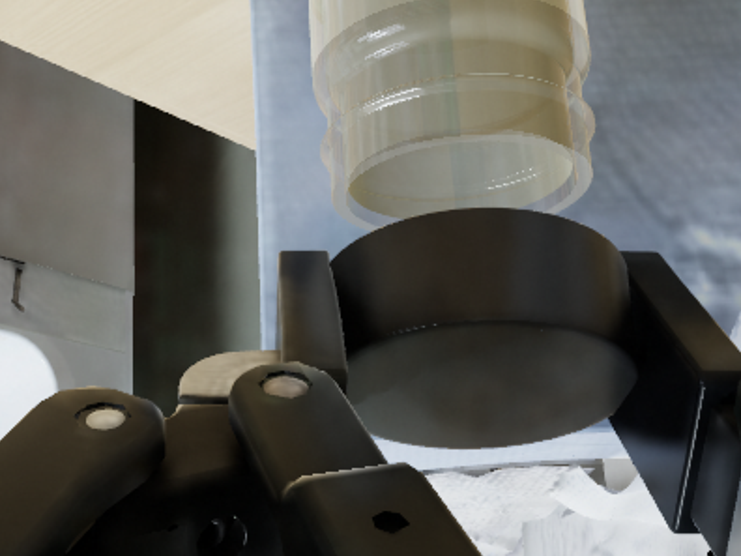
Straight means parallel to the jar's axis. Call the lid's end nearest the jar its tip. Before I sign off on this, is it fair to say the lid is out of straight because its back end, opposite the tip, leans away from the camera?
No
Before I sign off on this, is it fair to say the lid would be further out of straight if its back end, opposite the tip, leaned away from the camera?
No
